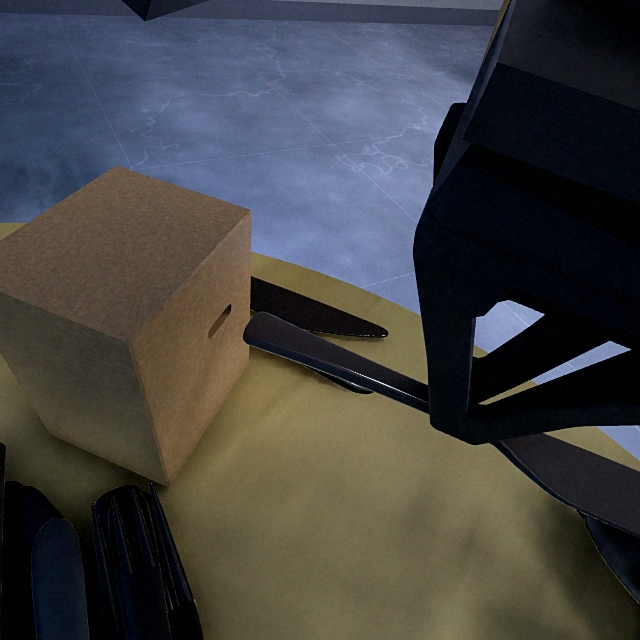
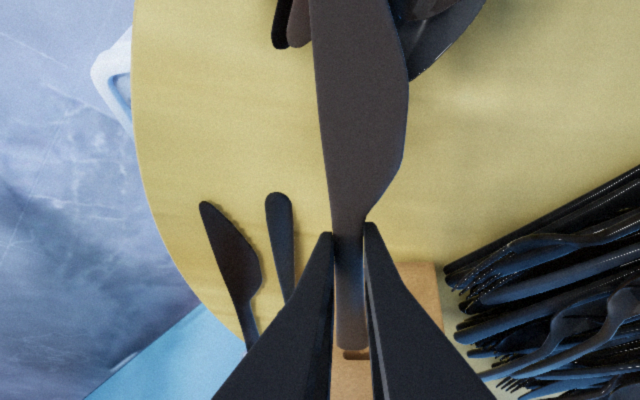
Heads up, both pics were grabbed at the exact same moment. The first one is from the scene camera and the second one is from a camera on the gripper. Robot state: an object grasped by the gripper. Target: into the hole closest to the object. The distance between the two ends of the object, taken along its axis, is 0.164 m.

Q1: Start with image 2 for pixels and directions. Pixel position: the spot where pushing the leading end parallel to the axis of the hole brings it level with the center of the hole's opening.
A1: [353, 354]
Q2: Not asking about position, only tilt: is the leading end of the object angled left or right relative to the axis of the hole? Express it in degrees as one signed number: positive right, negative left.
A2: 0
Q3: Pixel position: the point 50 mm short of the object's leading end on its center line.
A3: [350, 275]
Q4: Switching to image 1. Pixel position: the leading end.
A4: [249, 324]
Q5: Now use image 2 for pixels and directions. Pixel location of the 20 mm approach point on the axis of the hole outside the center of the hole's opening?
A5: [359, 334]
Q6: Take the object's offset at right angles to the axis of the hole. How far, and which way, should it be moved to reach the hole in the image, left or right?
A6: 2.9 mm right
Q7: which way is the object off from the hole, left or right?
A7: left
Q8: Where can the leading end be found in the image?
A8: [352, 346]
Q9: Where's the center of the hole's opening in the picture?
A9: [360, 354]
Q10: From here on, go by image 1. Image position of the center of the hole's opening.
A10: [220, 321]
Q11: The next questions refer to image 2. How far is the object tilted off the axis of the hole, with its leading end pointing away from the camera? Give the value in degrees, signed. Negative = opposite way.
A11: -4
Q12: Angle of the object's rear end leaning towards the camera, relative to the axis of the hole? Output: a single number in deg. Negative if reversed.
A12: -4
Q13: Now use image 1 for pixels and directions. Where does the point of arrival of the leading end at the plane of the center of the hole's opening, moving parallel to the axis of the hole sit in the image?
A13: [224, 315]
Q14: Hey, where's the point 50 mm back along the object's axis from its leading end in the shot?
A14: [398, 387]
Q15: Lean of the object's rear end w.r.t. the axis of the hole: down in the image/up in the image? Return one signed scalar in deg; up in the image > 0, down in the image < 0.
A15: -2
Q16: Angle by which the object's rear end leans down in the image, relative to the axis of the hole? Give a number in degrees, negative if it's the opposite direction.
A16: +2
